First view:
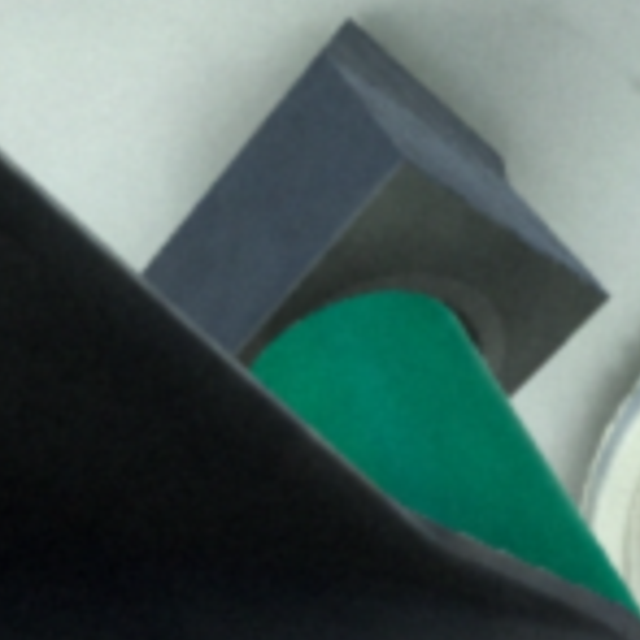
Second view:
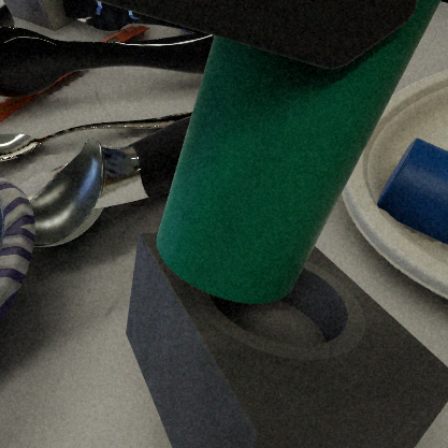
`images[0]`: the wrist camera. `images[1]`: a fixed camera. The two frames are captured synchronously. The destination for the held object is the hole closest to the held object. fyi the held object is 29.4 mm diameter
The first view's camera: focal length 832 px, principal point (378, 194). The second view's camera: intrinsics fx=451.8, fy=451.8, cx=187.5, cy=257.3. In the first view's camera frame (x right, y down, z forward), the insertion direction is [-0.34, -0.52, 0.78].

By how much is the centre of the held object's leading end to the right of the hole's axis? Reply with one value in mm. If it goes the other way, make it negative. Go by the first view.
-2.8
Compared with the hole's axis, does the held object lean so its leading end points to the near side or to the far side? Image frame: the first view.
Near side
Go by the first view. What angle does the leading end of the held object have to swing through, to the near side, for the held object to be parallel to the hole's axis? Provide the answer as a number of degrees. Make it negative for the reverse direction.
-6
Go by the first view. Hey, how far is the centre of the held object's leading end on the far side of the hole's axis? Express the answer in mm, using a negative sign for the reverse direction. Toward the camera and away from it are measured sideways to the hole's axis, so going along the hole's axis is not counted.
-13.1
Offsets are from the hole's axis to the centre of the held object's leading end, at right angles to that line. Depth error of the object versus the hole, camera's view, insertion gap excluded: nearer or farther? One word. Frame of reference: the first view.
nearer
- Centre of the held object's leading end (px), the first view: (352, 377)
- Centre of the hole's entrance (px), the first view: (380, 384)
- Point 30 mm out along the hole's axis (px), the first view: (471, 570)
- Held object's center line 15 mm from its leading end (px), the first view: (400, 479)
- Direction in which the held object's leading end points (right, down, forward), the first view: [-0.37, -0.59, 0.71]
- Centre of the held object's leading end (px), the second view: (225, 257)
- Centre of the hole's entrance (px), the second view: (276, 294)
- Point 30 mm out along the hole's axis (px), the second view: (321, 166)
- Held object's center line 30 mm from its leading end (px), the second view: (281, 115)
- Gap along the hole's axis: 8.2 mm
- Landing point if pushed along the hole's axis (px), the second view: (217, 289)
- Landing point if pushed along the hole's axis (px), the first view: (332, 334)
